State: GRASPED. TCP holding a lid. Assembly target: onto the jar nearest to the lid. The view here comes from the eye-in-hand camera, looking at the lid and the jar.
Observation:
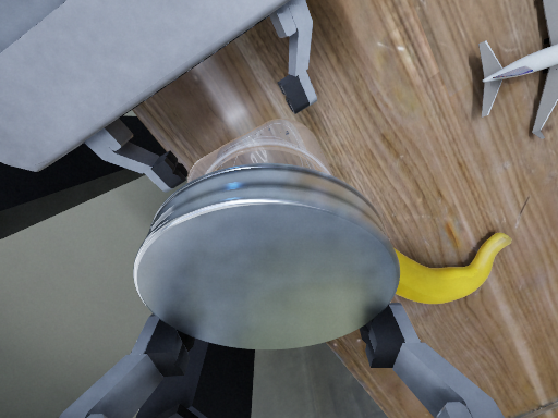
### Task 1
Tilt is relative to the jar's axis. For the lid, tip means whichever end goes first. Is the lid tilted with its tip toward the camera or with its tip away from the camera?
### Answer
It's tilted 19° with its tip toward the camera.

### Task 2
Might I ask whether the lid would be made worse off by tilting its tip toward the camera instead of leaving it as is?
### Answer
Yes
